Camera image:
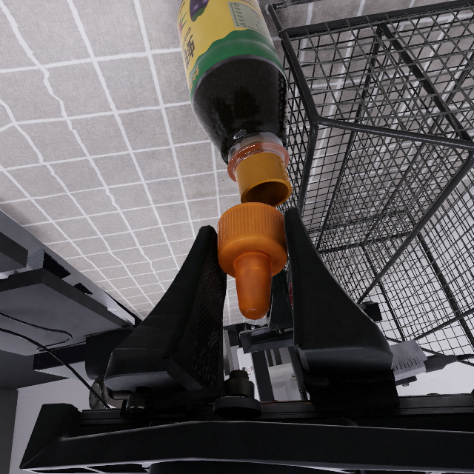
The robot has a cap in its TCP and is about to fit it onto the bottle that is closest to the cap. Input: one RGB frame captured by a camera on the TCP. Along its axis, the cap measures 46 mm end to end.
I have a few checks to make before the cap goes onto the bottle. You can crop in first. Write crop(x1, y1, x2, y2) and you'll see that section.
crop(140, 140, 350, 350)
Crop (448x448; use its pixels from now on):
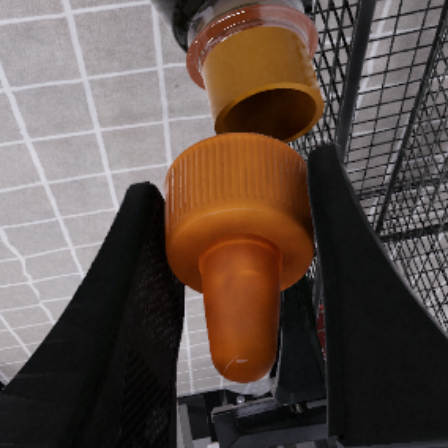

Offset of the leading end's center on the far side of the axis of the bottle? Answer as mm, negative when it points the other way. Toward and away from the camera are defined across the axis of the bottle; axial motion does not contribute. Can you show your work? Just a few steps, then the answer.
Leading end at (238, 186), bottle at (269, 118)
Gap along the axis ≈ 14.6 mm
Pushed straight on, it lands at (225, 131)
Its miss has a component of 1.5 px away from the camera
Scale that way ≈ 2.47 px/mm
Offset = 1.5 / 2.47 = 0.6 mm
Final answer: +0.6

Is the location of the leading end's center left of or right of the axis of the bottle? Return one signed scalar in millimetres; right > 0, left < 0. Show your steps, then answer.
Leading end at (238, 186), bottle at (269, 118)
Gap along the axis ≈ 14.6 mm
Pushed straight on, it lands at (225, 131)
Its miss has a component of 46.4 px left
Scale that way ≈ 4.47 px/mm
Offset = 46.4 / 4.47 = 10.4 mm
Final answer: -10.4

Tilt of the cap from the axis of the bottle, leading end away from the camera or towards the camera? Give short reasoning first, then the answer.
If it were straight, the cap would be seen about 61° from end-on
It's seen about 45° from end-on
Its tail end leans 61 - 45 = 16° towards the camera, so its leading end points away from the camera
Final answer: away
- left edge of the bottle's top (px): (214, 132)
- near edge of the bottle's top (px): (263, 85)
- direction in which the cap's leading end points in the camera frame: [0.00, -0.73, 0.69]
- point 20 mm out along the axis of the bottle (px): (290, 195)
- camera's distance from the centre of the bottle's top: 16.4 cm
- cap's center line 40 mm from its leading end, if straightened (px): (279, 366)
